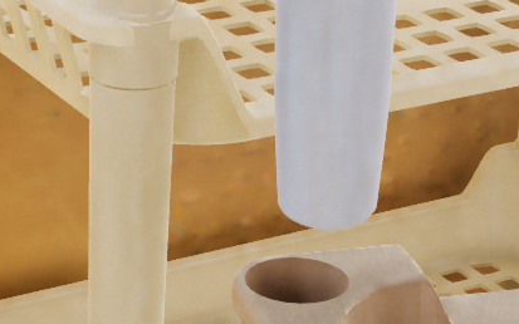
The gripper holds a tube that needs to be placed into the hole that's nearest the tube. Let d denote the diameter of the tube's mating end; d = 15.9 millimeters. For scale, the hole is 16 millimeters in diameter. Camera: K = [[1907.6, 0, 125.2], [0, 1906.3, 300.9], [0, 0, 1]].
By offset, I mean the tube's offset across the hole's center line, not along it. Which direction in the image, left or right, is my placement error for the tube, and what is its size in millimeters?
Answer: Right, 4 mm
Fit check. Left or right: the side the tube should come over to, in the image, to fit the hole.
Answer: Left
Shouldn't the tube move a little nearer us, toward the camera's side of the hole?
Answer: Yes
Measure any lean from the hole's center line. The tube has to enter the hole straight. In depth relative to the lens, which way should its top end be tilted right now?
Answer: Away from the lens
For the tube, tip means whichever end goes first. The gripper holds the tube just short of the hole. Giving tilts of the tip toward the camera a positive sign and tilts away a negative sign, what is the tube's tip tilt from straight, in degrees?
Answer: -10°
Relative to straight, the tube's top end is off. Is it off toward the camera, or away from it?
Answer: toward
